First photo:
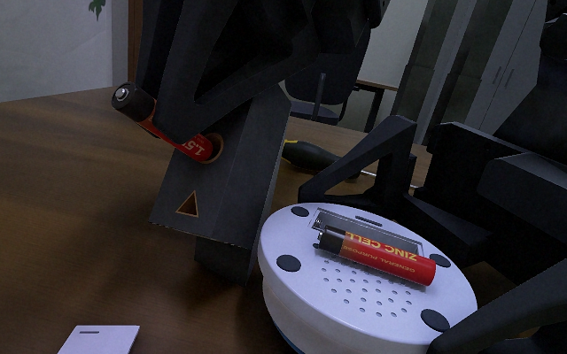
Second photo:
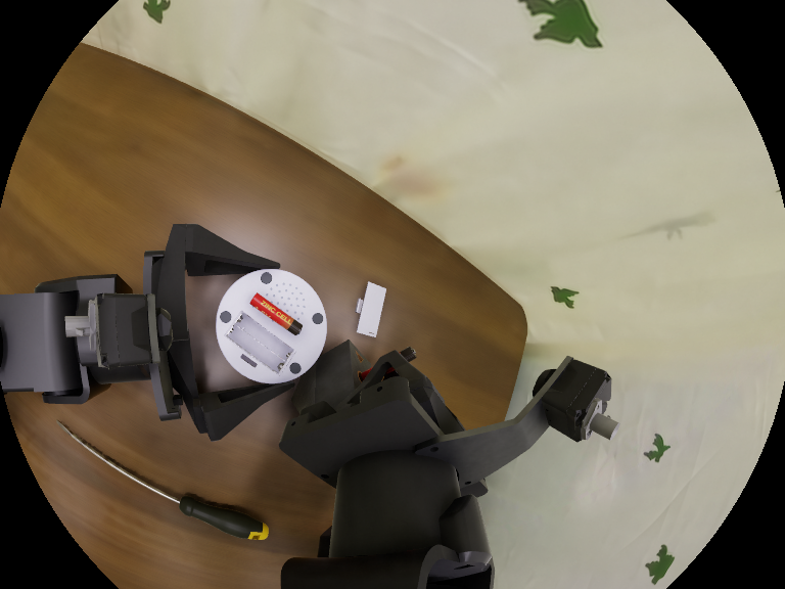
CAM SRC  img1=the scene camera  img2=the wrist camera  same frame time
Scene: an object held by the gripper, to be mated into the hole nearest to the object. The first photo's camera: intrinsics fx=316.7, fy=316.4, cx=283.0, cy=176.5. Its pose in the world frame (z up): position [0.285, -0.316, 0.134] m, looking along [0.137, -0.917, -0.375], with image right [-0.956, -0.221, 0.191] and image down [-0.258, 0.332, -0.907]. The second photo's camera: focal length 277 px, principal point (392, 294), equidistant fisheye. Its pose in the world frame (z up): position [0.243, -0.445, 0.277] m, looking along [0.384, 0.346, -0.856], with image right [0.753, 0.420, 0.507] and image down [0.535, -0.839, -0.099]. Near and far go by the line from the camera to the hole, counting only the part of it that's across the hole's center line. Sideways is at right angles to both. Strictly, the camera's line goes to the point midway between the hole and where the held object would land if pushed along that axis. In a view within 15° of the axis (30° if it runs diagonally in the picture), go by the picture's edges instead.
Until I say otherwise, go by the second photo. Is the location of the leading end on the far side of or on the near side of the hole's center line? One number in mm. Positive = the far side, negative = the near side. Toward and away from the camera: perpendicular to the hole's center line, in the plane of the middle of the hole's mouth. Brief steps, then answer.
The second photo: leading end at (364, 378), hole at (362, 379)
The first photo: leading end at (203, 151), hole at (209, 147)
Let g be the gap along the axis, d the offset away from the second photo's camera, and s the offset downward in the second photo
s ≈ 0.3 mm
In the second photo it looks 1.3 mm out along the axis: 0.95 g + 0.32 d = 1.3
In the first photo it looks 2.5 mm across the axis (down is positive): 0.95 d - 0.3 s = 2.5
Solving: g = 0.5 mm, d = 2.7 mm
Answer: 2.7

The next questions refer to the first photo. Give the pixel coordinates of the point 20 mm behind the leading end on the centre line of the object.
(172, 129)

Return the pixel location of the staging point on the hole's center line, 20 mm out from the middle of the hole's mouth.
(178, 126)

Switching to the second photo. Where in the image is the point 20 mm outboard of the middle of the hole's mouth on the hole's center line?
(385, 367)

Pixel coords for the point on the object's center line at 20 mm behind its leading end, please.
(386, 366)

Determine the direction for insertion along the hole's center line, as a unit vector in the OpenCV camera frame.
[-0.85, 0.52, 0.08]

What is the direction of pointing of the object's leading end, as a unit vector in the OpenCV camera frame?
[-0.85, 0.52, 0.09]

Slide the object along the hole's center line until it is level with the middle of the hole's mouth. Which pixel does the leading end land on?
(364, 379)

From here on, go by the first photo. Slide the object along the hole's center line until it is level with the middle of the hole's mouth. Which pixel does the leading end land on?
(204, 151)
